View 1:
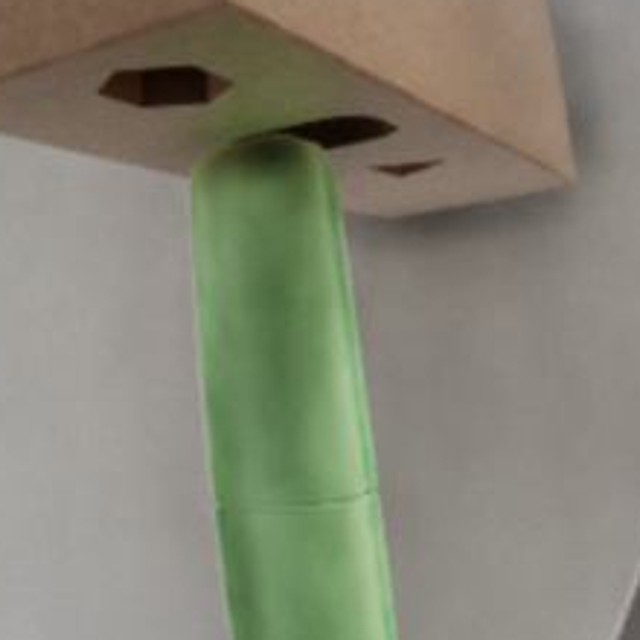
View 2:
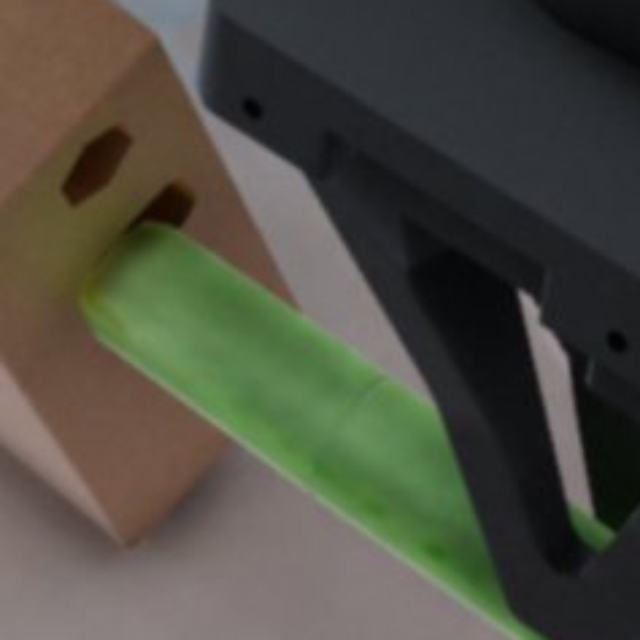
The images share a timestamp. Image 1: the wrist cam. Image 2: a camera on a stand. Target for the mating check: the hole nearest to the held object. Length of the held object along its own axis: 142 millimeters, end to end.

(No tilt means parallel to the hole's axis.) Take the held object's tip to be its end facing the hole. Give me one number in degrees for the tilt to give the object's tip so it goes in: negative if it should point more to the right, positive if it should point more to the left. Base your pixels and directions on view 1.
-1.6°

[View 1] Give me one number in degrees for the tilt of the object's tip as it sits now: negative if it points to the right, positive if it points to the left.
+1.6°

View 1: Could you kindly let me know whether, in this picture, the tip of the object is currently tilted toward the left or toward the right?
The tip is tilted toward the left.

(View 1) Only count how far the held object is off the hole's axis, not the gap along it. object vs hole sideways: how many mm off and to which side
6.1 mm, left

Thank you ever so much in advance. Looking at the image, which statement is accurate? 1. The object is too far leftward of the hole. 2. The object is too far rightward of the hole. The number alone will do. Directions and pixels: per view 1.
1

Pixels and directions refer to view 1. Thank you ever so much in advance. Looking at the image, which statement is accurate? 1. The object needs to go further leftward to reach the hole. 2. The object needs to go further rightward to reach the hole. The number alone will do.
2

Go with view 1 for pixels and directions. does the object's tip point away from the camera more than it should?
yes
